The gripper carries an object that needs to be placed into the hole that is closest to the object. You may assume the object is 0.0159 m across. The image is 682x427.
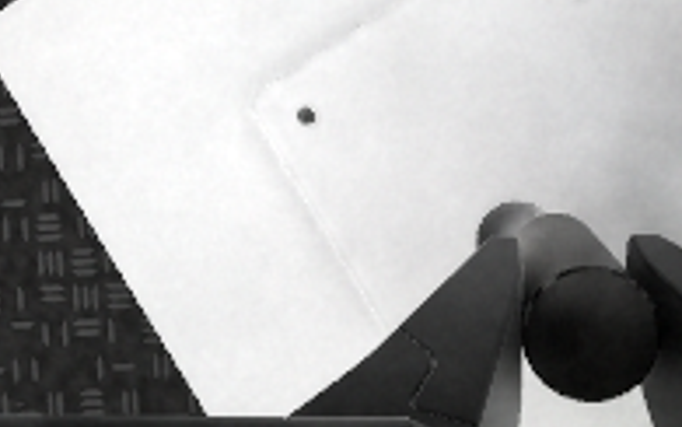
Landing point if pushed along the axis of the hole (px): (549, 240)
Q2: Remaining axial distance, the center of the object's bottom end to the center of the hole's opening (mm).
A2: Can't tell exactly when looking along the axis: roughly 6 to 23 mm. A side view would settle it.
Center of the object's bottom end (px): (555, 257)
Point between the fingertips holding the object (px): (561, 271)
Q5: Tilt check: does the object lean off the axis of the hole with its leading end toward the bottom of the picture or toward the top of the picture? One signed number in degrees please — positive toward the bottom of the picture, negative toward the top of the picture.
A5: 0
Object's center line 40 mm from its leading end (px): (581, 314)
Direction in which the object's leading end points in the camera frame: [0.07, -0.05, 1.00]
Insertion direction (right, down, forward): [0.08, -0.05, 1.00]
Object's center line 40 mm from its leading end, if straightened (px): (576, 314)
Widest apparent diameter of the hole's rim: 85 px
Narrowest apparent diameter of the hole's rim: 83 px
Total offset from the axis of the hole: 6.3 mm
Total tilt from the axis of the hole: 1°
